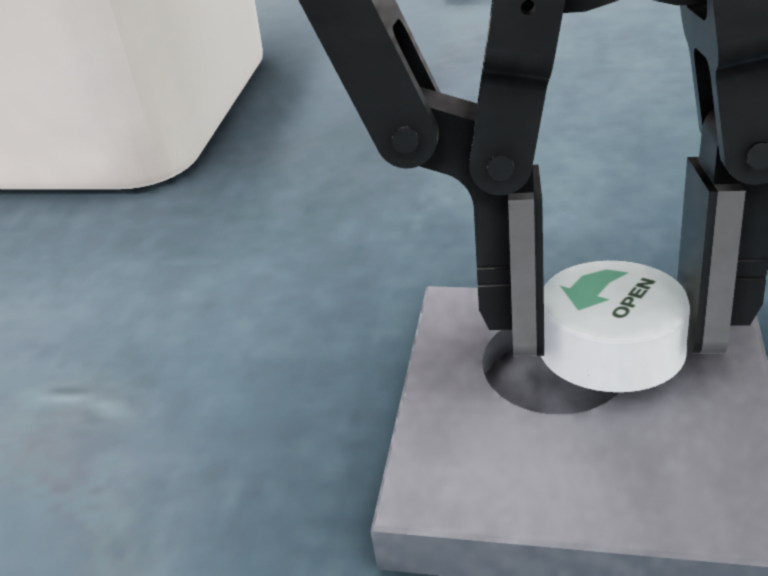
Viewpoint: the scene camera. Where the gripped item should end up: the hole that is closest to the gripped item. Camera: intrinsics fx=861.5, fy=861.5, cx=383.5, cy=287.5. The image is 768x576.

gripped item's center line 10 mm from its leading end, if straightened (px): (613, 313)
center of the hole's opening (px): (554, 361)
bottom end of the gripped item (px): (611, 347)
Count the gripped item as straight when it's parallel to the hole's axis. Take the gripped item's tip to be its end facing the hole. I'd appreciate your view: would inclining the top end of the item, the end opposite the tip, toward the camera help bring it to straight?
Yes
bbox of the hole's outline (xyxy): [482, 315, 629, 414]
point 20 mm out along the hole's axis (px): (556, 293)
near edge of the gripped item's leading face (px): (610, 392)
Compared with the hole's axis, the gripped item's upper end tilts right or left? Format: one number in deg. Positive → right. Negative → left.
-1
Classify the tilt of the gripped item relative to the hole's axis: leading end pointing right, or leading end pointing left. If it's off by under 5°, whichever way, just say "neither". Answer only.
neither
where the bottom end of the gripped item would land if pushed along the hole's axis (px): (610, 359)
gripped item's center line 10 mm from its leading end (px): (612, 310)
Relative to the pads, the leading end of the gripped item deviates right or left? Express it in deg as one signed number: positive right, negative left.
0
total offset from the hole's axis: 12.5 mm
